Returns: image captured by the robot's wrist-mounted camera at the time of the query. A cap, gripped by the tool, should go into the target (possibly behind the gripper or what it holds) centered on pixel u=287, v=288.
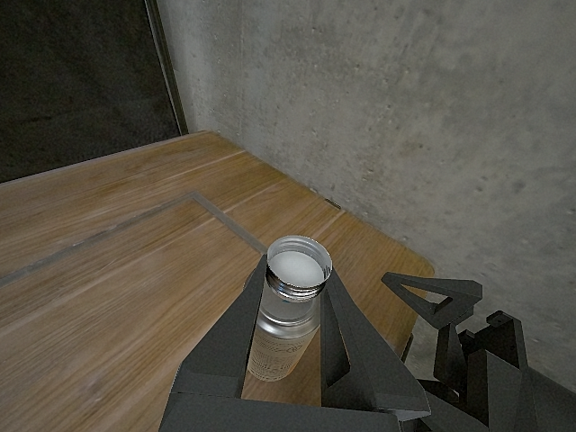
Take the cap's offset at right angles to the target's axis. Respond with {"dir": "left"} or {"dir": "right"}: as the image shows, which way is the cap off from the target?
{"dir": "right"}

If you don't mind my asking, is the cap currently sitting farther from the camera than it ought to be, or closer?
closer

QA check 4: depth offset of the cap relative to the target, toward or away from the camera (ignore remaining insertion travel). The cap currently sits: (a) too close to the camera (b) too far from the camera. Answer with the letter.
a

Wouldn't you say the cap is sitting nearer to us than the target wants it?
Yes

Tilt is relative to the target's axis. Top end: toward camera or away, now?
away

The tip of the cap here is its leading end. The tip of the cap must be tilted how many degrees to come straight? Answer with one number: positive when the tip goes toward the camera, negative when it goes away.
-4.5°
